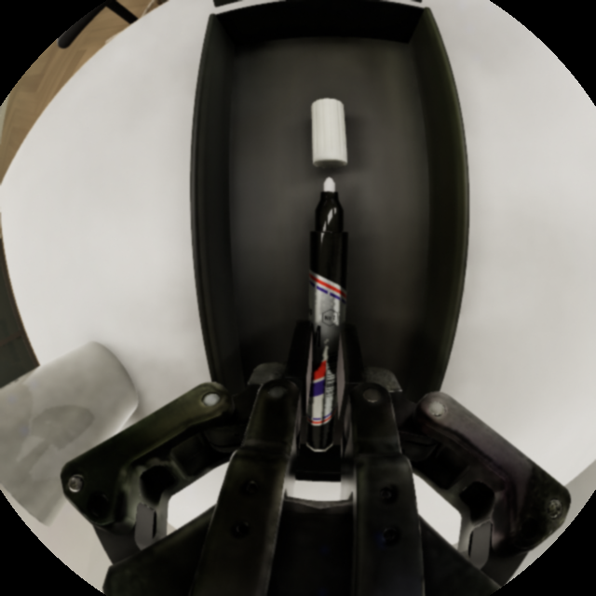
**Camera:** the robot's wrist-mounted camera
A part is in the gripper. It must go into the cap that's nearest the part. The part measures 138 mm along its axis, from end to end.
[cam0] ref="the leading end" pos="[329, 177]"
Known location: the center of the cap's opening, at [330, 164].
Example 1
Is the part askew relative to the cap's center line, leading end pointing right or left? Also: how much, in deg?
1° right
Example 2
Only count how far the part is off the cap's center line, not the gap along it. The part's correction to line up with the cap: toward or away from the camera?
Away
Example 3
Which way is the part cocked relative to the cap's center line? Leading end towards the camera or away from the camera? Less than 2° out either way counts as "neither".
neither
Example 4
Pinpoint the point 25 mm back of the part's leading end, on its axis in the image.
[329, 241]
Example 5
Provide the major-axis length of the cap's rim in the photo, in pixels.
29
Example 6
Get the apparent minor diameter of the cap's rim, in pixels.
7
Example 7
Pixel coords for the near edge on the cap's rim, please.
[330, 160]
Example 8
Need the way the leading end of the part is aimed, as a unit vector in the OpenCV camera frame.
[-0.01, -0.95, -0.30]
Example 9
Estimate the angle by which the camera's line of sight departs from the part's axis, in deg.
79
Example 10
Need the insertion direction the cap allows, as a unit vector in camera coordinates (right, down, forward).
[-0.02, -0.96, -0.28]
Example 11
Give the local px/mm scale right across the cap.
2.5
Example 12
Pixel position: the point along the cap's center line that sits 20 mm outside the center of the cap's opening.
[331, 212]
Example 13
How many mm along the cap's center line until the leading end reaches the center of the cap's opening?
6.3 mm
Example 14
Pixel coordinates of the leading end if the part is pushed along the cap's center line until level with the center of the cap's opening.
[328, 161]
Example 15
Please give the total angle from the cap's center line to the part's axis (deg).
2
